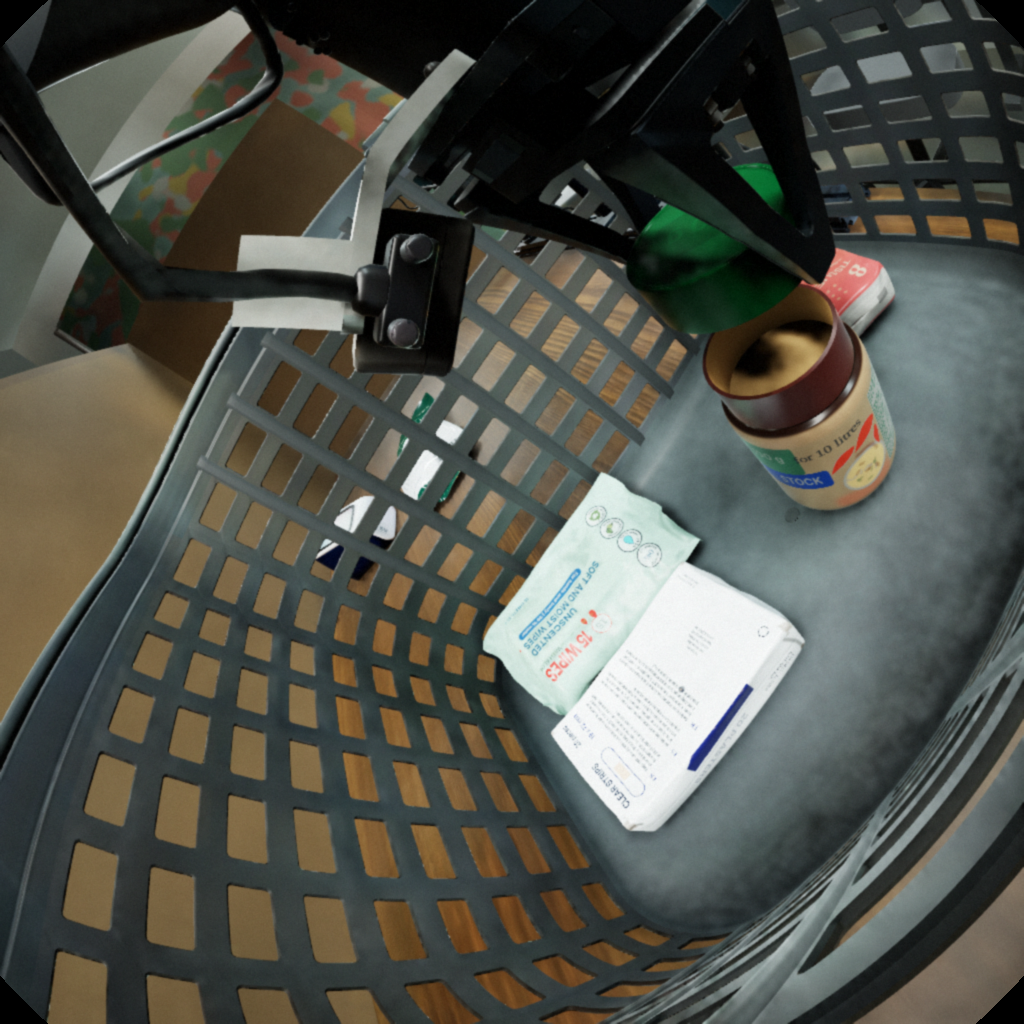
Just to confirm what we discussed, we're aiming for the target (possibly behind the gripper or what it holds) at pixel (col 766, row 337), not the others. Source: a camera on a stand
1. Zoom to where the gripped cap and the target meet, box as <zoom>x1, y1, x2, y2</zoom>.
<zoom>610, 160, 960, 510</zoom>
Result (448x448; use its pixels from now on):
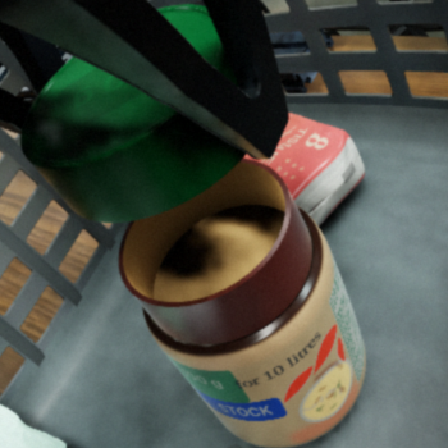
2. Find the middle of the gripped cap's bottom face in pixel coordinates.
(159, 132)
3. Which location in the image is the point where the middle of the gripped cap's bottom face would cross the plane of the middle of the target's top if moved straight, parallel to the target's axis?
(210, 205)
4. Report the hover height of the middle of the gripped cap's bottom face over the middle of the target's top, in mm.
29.7
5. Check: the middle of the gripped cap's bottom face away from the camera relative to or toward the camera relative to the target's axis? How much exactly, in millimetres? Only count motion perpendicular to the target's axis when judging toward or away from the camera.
5.8 mm away
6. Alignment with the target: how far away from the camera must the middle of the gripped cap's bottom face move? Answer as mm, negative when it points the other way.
-5.8
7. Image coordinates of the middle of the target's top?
(200, 226)
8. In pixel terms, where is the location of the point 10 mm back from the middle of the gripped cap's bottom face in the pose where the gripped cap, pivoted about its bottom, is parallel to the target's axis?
(139, 106)
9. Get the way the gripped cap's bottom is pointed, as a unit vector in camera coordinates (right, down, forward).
[0.74, 0.44, 0.51]
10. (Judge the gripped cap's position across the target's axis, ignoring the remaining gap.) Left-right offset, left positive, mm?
-6.3 mm
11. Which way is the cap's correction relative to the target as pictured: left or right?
Left
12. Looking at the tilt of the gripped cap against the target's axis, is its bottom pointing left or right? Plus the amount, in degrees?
1° left
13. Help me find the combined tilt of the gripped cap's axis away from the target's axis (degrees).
1
